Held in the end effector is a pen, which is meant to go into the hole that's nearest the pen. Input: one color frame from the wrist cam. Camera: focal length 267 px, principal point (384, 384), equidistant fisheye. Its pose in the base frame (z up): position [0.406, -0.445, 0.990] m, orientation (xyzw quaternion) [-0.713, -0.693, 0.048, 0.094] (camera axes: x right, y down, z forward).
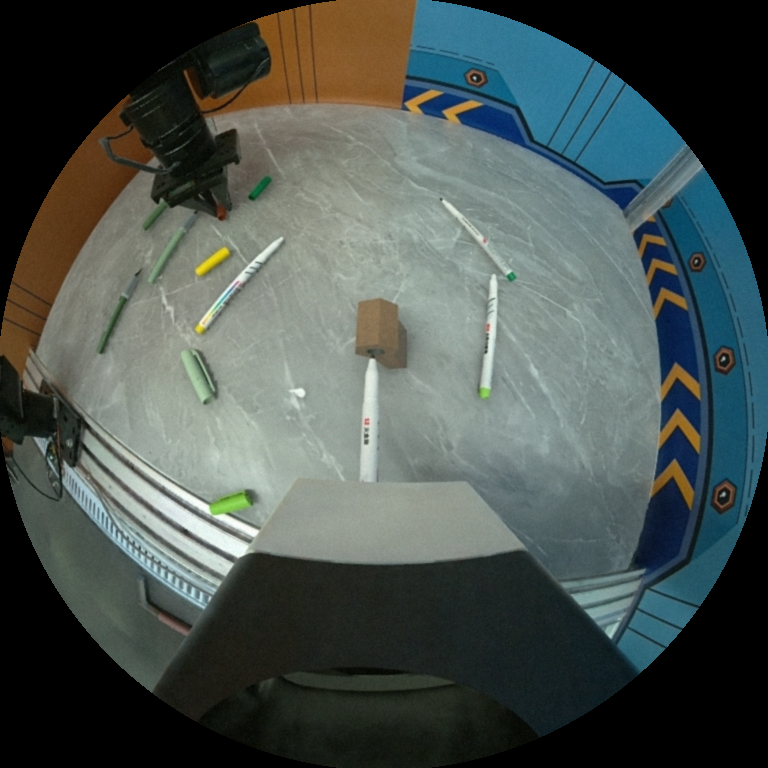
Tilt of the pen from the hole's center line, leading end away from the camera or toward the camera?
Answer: away
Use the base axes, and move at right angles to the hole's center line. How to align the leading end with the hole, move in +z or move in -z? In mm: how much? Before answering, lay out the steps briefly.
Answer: Move right ≈ 1.7 mm, along [0.06, 1.00, 0.02]
Move away from the camera ≈ 8.3 mm, along [0.00, 0.02, -1.00]
z: 1.7 × 0.02 + 8.3 × -1.0 = -8.3 mm
=> -z, 8.3 mm
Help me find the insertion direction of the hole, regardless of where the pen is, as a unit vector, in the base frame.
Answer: [-1.00, 0.06, 0.00]
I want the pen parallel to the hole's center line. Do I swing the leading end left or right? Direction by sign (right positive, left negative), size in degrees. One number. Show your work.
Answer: Leading end at (372, 354)
50 mm back along its center line: (370, 432)
If it were straight, that would be at (370, 434)
The difference has a component of 0.1 px left
At about 1.71 px/mm, that's 0.1 / 1.71 = 0.1 mm
Its tail end leans asin(0.1 / 50) = 0° that way
=> 0
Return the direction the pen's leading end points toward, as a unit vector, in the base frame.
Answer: [-0.98, 0.06, -0.18]
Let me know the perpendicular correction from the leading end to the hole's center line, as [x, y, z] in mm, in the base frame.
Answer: [0.1, 1.8, -8.3]
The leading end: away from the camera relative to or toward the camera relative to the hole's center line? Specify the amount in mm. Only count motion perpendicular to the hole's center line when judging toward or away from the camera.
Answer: toward, 8.3 mm
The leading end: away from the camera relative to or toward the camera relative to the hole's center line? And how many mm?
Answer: toward, 8.3 mm
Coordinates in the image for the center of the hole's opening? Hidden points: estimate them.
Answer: (375, 351)
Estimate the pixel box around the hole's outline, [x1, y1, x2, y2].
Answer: [367, 349, 383, 354]
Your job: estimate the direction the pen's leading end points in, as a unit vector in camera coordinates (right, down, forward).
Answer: [0.02, -0.92, 0.38]
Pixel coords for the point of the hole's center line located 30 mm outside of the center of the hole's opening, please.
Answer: (374, 396)
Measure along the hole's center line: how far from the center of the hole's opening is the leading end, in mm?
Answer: 4.7 mm
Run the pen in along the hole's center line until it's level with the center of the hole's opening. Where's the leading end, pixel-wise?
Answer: (373, 347)
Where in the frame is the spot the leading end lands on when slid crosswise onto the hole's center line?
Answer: (375, 358)
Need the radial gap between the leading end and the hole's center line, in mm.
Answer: 8.5 mm
